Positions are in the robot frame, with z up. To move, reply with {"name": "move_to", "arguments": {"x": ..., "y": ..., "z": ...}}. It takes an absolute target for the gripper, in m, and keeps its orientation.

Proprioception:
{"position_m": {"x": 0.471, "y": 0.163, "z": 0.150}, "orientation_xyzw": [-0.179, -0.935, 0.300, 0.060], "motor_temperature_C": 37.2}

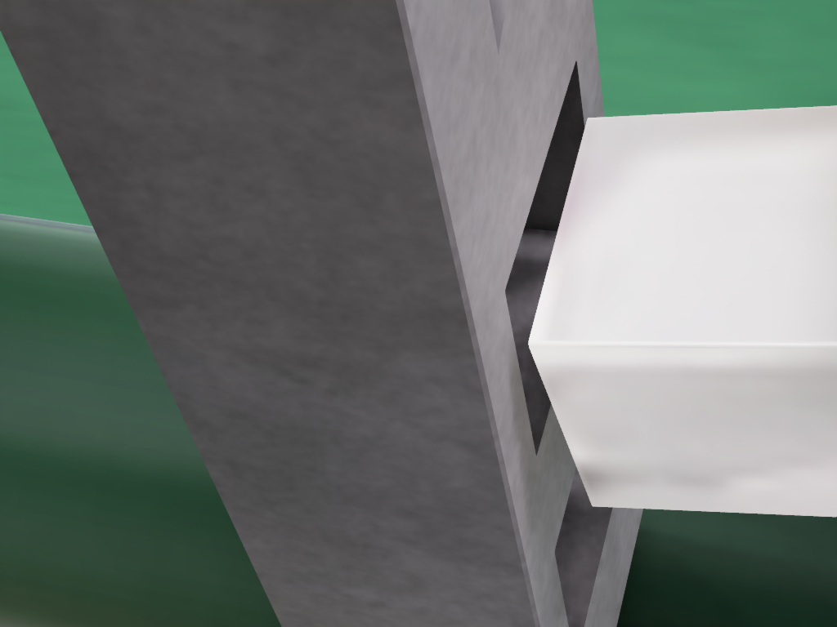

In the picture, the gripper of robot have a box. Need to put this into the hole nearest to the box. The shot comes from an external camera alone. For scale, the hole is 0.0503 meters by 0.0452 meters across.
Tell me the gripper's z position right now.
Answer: 0.150
